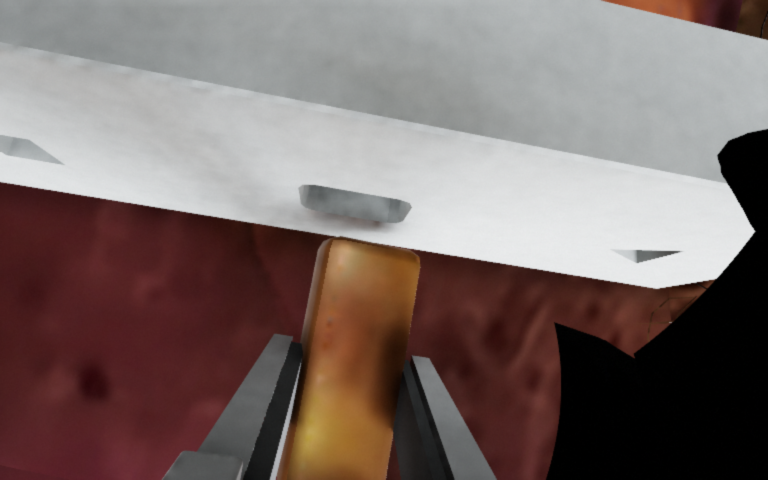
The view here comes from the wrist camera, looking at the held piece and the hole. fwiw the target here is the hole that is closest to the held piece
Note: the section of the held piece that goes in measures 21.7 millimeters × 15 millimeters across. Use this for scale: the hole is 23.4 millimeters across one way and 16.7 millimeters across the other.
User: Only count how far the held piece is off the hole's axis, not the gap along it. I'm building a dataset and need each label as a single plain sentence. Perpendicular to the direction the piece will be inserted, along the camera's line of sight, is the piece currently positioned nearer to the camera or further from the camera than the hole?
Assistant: It is positioned further from the camera.

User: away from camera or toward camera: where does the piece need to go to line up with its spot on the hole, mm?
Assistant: toward camera, 6.0 mm

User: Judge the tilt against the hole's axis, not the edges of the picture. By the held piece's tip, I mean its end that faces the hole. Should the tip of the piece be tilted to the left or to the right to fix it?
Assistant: The tip should be tilted to the left.

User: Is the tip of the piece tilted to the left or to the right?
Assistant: The tip is tilted to the right.

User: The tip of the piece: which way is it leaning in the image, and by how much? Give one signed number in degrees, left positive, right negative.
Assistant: -1.5°

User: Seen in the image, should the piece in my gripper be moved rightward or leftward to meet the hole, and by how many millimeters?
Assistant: Leftward, 4.9 mm

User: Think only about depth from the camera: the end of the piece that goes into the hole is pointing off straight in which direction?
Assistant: Toward the camera

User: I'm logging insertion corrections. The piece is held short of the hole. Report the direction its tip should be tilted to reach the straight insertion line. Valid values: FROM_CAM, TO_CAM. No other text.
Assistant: FROM_CAM

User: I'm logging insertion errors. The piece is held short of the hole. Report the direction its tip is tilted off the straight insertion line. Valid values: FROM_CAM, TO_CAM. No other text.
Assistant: TO_CAM
